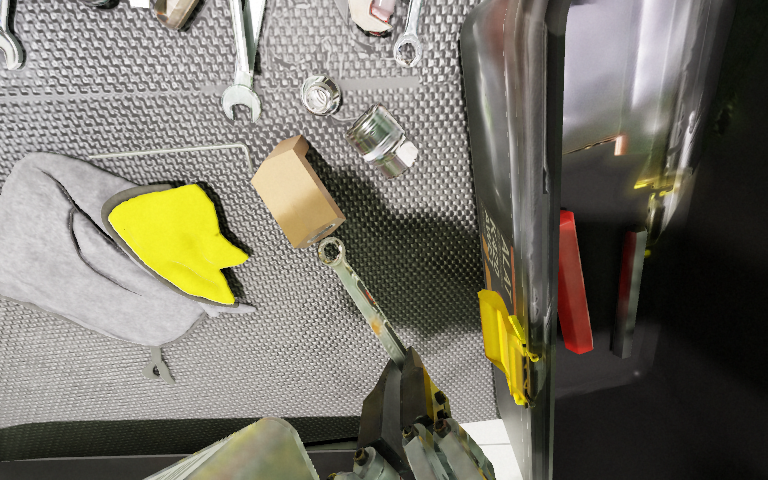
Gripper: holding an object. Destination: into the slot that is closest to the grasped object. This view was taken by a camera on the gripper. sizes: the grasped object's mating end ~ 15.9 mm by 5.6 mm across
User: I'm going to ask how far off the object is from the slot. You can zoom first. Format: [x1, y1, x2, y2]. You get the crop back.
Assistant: [270, 200, 400, 330]
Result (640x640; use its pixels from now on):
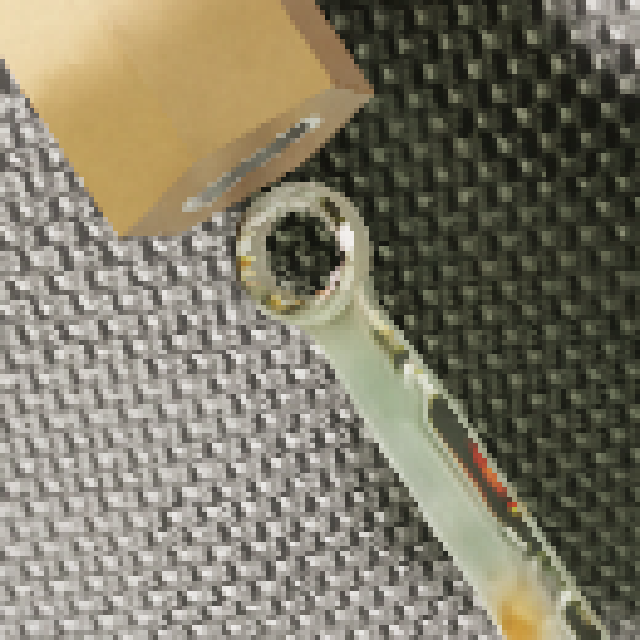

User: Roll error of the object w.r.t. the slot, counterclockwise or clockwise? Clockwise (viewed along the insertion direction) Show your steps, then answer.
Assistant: Across its leading end, its midline runs from (235, 217) to (295, 172)
Matched to the slot, that would run from (232, 217) to (297, 172)
So it's rolled about 8° counterclockwise
=> Counterclockwise

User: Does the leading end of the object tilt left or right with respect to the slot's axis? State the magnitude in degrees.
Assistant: Right, 1°
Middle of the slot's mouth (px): (252, 163)
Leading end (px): (265, 195)
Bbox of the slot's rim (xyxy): [189, 121, 313, 205]
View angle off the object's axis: 77°
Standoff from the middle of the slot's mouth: 3.4 mm
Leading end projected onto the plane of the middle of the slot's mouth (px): (249, 170)
